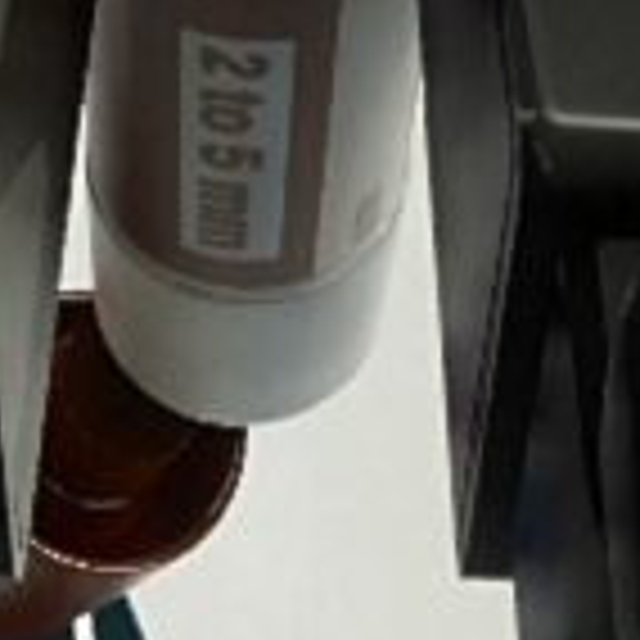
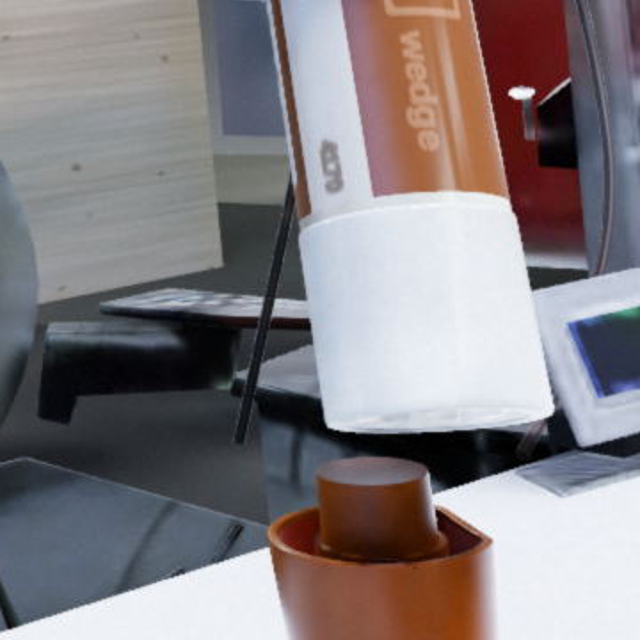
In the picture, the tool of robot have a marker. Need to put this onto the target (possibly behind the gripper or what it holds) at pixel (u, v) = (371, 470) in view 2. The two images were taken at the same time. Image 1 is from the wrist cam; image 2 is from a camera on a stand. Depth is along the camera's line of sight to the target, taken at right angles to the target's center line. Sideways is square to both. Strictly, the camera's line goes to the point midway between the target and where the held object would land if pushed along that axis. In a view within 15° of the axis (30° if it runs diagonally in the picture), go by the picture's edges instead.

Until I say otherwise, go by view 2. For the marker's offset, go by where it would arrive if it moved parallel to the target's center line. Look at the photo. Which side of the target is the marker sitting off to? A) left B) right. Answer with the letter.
B
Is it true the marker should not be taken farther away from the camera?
No
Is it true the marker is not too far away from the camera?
Yes
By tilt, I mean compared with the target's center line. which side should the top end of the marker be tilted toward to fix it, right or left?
right
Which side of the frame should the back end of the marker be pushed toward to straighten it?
Right
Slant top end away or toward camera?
toward
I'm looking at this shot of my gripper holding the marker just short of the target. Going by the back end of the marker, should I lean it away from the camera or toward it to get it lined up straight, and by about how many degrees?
Toward the camera, 19°
